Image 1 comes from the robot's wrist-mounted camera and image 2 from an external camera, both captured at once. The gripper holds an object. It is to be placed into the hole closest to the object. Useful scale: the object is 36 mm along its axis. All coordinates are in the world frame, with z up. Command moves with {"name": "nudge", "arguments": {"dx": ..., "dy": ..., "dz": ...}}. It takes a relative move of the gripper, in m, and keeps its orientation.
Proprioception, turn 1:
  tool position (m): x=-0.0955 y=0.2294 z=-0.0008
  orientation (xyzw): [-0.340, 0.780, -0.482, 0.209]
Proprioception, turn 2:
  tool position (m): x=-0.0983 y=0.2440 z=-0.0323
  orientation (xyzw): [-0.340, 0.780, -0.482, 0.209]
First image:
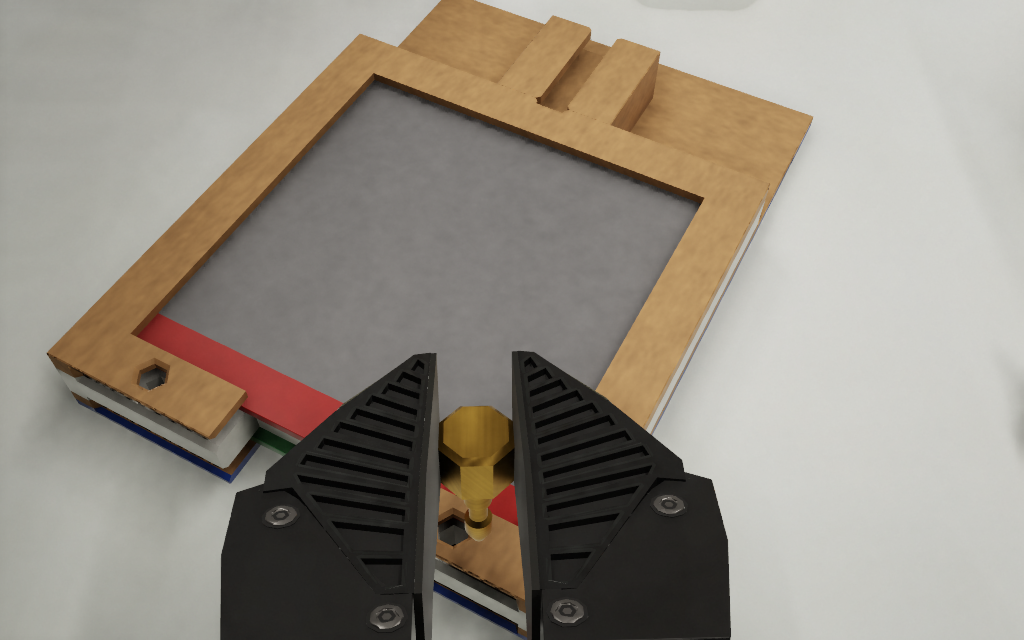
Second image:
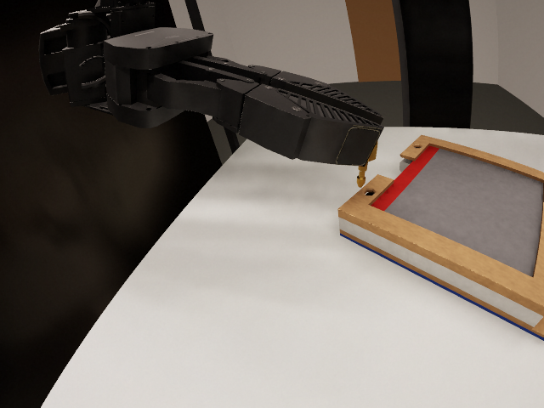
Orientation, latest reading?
[-0.340, 0.780, -0.482, 0.209]
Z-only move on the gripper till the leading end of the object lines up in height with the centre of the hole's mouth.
{"name": "nudge", "arguments": {"dx": 0.0000, "dy": 0.0000, "dz": -0.0082}}
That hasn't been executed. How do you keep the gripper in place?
{"name": "nudge", "arguments": {"dx": 0.0000, "dy": 0.0000, "dz": 0.0000}}
